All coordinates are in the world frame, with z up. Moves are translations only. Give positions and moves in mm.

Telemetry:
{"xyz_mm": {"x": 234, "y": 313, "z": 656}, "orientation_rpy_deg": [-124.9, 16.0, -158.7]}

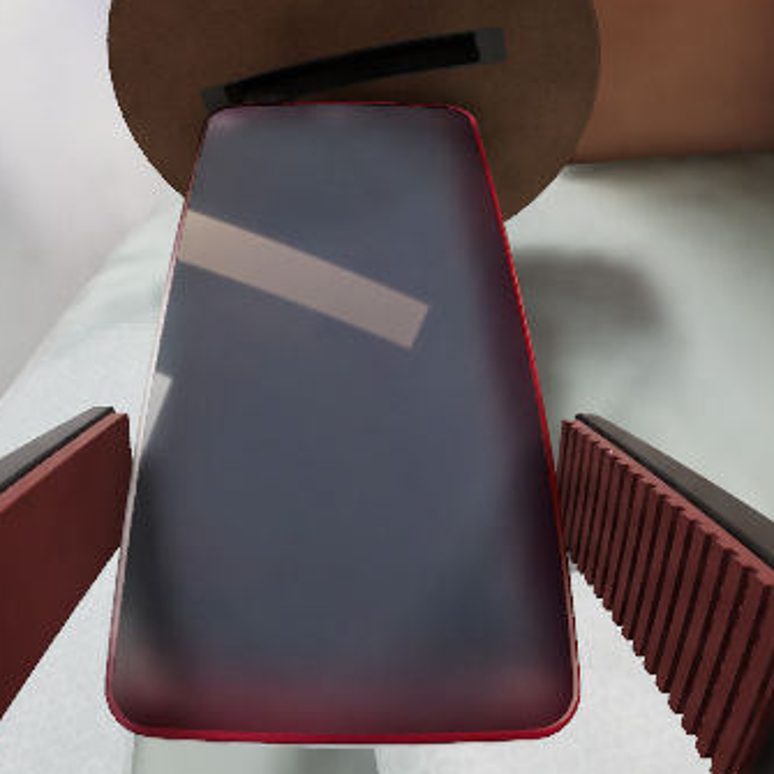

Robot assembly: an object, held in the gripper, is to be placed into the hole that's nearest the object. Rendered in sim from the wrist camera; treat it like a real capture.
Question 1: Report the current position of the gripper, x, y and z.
{"x": 234, "y": 313, "z": 656}

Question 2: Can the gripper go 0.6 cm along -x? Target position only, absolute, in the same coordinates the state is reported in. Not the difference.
{"x": 228, "y": 313, "z": 656}
